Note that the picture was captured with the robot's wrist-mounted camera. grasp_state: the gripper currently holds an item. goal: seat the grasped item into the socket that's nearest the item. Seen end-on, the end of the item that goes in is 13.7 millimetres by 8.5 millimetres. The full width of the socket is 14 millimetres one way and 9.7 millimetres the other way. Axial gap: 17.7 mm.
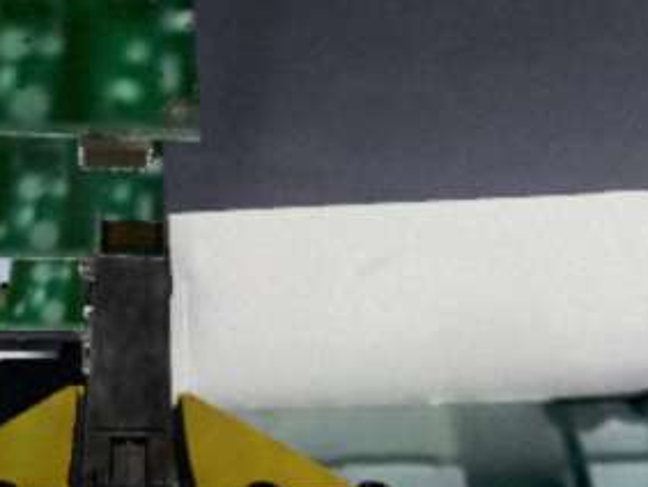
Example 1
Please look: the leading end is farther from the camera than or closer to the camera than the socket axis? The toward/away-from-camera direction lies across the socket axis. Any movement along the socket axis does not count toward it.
Closer
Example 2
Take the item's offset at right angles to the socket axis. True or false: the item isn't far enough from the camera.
True
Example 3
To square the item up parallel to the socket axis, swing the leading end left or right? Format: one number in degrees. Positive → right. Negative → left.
-1
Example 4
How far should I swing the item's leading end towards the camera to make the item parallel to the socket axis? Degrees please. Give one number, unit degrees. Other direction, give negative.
6
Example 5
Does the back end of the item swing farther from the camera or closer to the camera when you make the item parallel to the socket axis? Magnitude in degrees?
Farther, 6°
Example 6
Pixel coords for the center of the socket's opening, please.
[115, 158]
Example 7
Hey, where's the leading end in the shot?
[132, 216]
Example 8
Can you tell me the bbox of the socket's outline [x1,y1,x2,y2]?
[82, 146, 149, 169]
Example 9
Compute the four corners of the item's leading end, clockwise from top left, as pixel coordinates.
[97, 204], [169, 207], [165, 228], [96, 225]
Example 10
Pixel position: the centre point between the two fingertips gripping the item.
[129, 475]
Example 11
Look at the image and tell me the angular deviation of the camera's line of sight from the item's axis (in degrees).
61°
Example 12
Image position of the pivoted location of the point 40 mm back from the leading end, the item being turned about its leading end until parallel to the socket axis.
[131, 442]
